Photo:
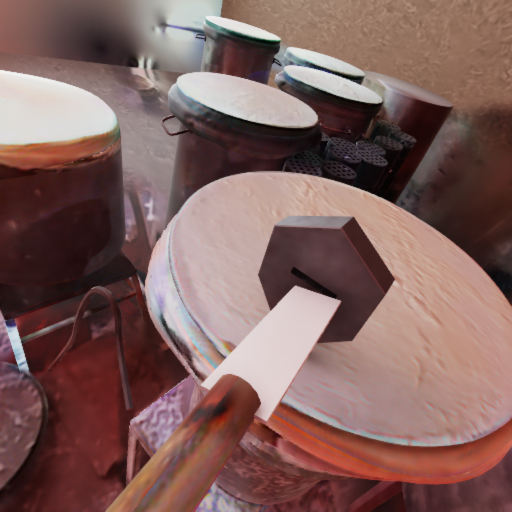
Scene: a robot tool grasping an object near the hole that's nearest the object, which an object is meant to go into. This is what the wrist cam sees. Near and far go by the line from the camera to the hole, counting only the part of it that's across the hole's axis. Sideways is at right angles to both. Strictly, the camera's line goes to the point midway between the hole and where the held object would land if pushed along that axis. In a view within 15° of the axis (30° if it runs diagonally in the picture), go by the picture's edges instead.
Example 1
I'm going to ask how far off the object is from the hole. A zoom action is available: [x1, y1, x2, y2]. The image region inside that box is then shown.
[150, 230, 360, 440]
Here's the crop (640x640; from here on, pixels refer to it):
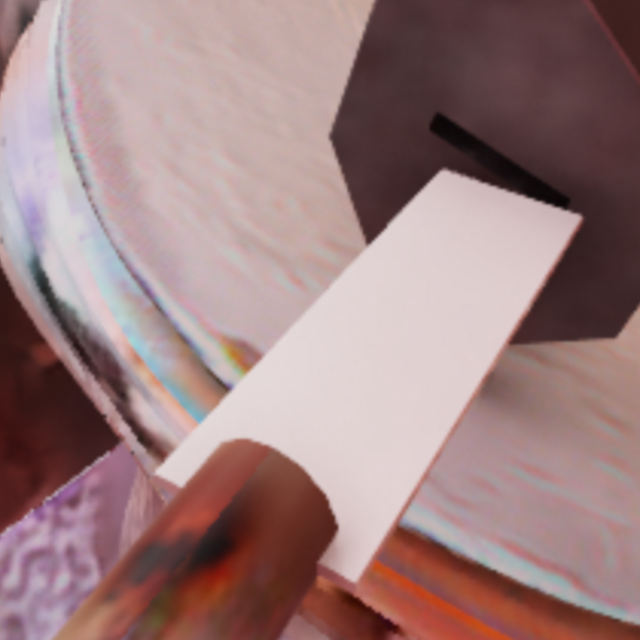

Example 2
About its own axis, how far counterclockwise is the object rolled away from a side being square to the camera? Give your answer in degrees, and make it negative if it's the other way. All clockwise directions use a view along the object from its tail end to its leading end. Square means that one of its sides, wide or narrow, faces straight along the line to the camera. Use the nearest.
22

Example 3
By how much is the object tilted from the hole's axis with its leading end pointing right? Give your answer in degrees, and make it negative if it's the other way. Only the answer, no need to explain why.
-3

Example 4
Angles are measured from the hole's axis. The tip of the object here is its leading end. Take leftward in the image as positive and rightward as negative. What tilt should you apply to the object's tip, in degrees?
-3°

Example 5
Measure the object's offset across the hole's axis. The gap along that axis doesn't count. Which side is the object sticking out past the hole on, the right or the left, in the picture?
right

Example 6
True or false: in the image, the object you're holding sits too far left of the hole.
False

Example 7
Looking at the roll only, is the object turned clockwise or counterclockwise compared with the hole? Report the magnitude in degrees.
15 degrees counterclockwise

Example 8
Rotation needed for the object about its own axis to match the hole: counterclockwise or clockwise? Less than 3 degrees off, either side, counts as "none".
clockwise

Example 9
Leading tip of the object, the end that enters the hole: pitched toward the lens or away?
Away

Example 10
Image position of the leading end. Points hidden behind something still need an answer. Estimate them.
(509, 195)

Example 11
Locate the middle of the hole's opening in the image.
(497, 163)

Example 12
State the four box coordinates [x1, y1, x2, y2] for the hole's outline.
[428, 110, 571, 218]

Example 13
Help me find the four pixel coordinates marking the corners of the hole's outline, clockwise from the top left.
(436, 110), (571, 200), (560, 218), (428, 129)

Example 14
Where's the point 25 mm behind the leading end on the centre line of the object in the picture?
(462, 258)

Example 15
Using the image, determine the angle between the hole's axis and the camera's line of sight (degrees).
41

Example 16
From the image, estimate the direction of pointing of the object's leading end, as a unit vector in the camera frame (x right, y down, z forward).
[0.49, -0.36, 0.79]

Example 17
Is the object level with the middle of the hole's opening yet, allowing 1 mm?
no

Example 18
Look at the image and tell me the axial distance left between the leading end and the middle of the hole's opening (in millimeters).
7.7

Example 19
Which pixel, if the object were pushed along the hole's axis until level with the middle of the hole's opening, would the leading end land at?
(526, 177)

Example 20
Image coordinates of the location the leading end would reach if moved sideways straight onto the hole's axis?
(479, 180)

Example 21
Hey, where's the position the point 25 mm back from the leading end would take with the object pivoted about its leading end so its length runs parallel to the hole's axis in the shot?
(448, 262)
